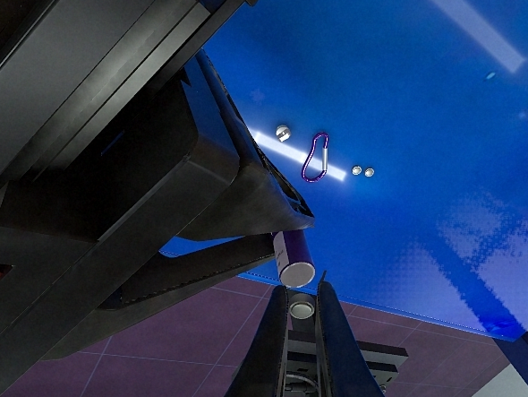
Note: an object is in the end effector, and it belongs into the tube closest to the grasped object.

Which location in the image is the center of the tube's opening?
(297, 275)
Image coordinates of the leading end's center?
(301, 302)
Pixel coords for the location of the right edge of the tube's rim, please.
(313, 271)
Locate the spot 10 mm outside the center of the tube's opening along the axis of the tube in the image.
(303, 300)
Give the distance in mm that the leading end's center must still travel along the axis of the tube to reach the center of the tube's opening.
6 mm
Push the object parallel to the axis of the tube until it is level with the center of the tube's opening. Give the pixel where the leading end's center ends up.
(298, 287)
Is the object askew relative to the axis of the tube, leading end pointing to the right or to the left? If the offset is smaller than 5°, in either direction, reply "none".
right
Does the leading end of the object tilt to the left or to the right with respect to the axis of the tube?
right
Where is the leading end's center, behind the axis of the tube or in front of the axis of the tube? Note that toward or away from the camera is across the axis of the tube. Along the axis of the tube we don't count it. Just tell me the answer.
behind
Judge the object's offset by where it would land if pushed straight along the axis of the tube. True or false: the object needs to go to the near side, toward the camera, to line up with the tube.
True
